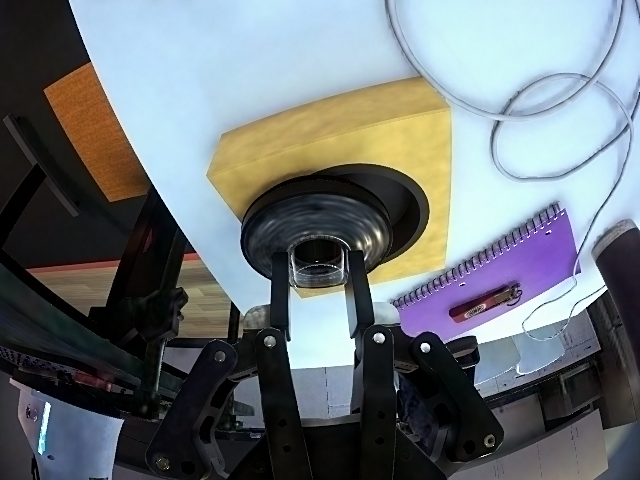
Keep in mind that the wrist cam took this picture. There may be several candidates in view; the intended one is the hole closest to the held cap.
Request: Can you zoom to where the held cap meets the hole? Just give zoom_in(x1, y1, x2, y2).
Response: zoom_in(180, 10, 530, 360)
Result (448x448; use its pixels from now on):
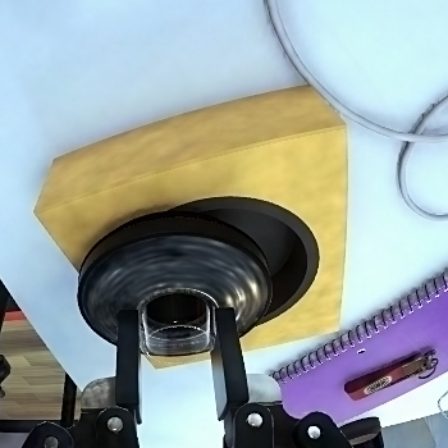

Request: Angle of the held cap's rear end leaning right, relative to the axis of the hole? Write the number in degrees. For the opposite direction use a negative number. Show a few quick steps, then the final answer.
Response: Leading end at x=173, y=277
30 mm back along its center line: x=177, y=337
If it were straight, that would be at x=177, y=339
The difference has a component of 0.5 px right
At about 2.72 px/mm, that's 0.5 / 2.72 = 0.2 mm
Its rear end leans asin(0.2 / 30) = 0° that way
Answer: 0

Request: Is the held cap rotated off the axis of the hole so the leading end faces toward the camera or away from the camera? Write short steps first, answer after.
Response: If it were straight, the held cap would be seen about 49° from end-on
It's seen about 47° from end-on
Its rear end leans 49 - 47 = 2° toward the camera, so its leading end points away from the camera
Answer: Away

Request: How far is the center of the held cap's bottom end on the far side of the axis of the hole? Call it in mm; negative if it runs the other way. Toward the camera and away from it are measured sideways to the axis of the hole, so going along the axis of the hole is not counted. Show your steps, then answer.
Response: Leading end at x=173, y=277, hole at x=219, y=279
Gap along the axis ≈ 1.8 mm
Pushed straight in, it lands at x=173, y=274
Its miss has a component of 10.4 px toward the camera
Scale that way ≈ 1.53 px/mm
Offset = 10.4 / 1.53 = 6.8 mm
Answer: -6.8

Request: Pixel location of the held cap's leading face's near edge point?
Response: x=162, y=211
